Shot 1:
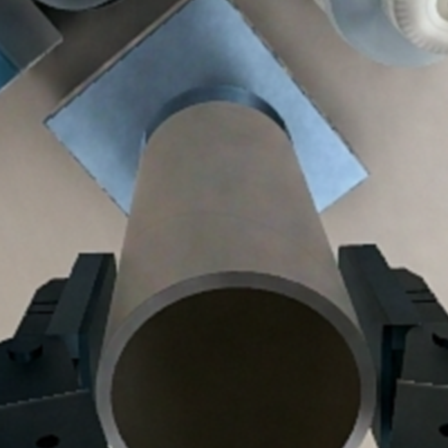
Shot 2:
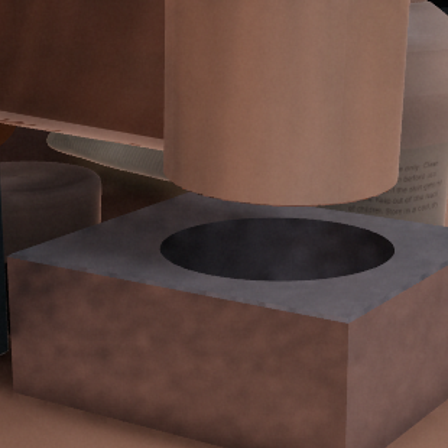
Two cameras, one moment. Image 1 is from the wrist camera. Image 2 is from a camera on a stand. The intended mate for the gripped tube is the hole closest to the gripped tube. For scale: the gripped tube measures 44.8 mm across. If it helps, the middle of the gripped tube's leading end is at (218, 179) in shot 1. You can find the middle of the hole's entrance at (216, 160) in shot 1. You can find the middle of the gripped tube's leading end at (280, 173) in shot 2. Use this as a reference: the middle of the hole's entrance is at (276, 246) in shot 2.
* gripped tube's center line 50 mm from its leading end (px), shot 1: (225, 261)
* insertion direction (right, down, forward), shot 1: [0.01, -0.26, 0.97]
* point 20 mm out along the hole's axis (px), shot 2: (277, 146)
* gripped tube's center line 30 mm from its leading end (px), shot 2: (286, 16)
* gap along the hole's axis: 14.9 mm
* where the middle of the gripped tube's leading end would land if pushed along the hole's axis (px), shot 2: (279, 247)
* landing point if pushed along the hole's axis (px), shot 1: (217, 163)
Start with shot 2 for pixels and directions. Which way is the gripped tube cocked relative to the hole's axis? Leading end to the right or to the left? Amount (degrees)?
left, 2 deg
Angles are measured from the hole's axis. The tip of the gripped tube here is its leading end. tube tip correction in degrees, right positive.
2
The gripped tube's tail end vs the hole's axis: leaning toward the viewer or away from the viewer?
toward
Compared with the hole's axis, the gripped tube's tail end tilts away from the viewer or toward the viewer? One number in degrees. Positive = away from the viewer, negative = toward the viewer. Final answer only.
-3
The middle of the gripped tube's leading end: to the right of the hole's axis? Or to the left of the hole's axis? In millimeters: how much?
right, 0.6 mm
